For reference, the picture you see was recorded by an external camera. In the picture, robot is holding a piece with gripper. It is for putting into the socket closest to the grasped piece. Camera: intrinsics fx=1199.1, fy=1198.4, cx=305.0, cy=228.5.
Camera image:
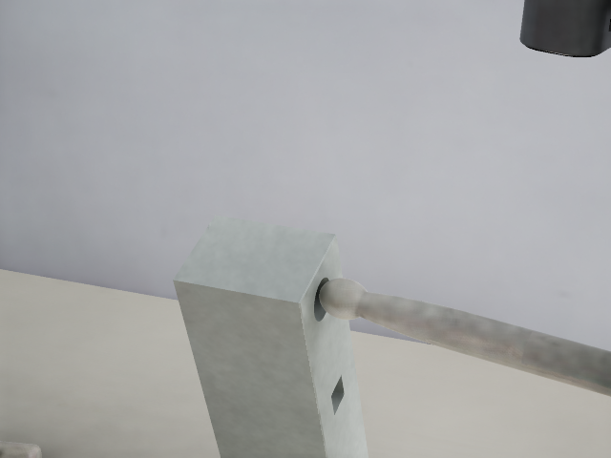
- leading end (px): (321, 292)
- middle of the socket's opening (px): (322, 299)
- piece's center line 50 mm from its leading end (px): (449, 328)
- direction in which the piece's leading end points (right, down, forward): [-0.88, -0.23, 0.42]

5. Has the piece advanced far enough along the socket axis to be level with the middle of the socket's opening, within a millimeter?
yes
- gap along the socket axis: 0.5 mm
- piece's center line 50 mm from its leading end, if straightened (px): (455, 316)
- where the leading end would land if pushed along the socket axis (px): (319, 291)

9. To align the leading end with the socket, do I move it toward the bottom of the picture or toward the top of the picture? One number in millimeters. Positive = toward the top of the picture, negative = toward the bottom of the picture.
-2.5

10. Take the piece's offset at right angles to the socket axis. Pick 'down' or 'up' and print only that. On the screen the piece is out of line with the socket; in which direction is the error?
up

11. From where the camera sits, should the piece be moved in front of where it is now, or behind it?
behind

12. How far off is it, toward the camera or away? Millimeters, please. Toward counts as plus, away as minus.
+4.4 mm

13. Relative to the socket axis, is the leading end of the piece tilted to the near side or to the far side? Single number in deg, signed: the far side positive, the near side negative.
4.2

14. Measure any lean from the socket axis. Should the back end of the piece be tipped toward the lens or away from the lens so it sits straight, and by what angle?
Away from the lens, 4.2°
